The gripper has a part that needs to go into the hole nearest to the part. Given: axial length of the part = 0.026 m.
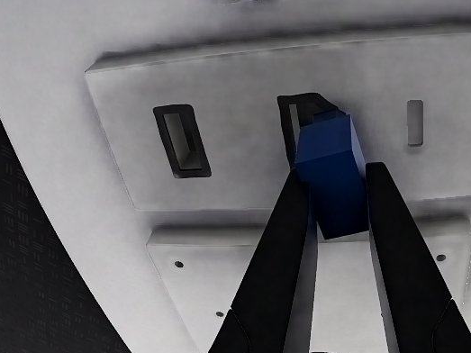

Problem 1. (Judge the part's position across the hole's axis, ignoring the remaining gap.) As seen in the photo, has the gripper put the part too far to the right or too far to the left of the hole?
It has put it too far to the right.

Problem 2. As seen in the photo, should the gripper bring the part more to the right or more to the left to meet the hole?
It should bring it more to the left.

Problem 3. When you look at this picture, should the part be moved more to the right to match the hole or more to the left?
left

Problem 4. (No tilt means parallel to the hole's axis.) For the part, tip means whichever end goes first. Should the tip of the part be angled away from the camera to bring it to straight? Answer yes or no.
no

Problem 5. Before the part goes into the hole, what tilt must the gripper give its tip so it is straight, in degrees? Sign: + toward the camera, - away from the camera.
+4°

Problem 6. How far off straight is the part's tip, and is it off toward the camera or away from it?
4°, away from the camera

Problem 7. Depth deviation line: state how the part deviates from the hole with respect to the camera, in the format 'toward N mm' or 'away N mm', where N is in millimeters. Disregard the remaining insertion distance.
toward 1.0 mm

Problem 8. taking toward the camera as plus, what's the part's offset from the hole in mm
+1.0 mm

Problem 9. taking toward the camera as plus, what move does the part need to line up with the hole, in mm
-1.0 mm
